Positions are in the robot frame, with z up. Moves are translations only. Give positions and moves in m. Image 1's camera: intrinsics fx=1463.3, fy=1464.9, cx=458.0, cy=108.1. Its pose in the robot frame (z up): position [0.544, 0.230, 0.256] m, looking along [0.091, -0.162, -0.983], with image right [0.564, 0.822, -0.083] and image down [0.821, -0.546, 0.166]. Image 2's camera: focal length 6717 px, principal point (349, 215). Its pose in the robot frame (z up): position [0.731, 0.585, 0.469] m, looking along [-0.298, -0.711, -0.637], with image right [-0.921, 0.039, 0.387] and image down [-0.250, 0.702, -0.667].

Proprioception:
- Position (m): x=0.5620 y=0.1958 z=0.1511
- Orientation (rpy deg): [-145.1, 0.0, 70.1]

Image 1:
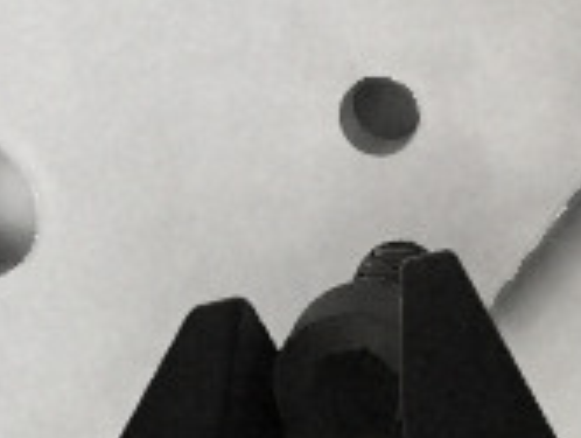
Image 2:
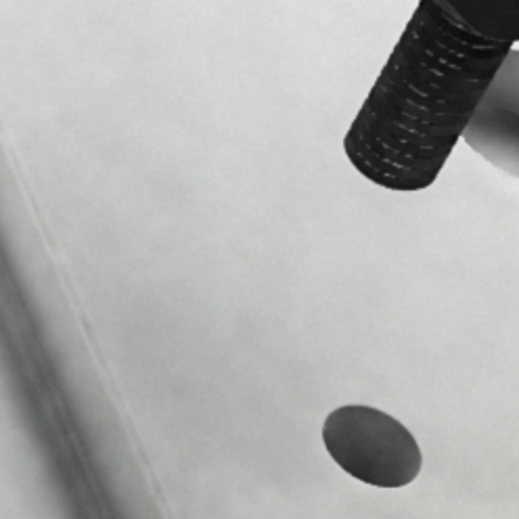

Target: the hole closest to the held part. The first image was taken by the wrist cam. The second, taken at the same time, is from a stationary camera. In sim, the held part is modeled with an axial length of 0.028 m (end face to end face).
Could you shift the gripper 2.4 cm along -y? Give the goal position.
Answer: x=0.5620 y=0.1718 z=0.1511
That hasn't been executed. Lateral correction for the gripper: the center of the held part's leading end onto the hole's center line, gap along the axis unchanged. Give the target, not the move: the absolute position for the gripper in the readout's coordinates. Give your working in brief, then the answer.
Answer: Now at x=0.5620 y=0.1958 z=0.1511
Move by x=-0.0117 y=0.0005 z=0.0000
x: 0.5620 - 0.0117 = 0.5503
y: 0.1958 + 0.0005 = 0.1963
z: 0.1511 + 0.0000 = 0.1511
Answer: x=0.5503 y=0.1963 z=0.1511
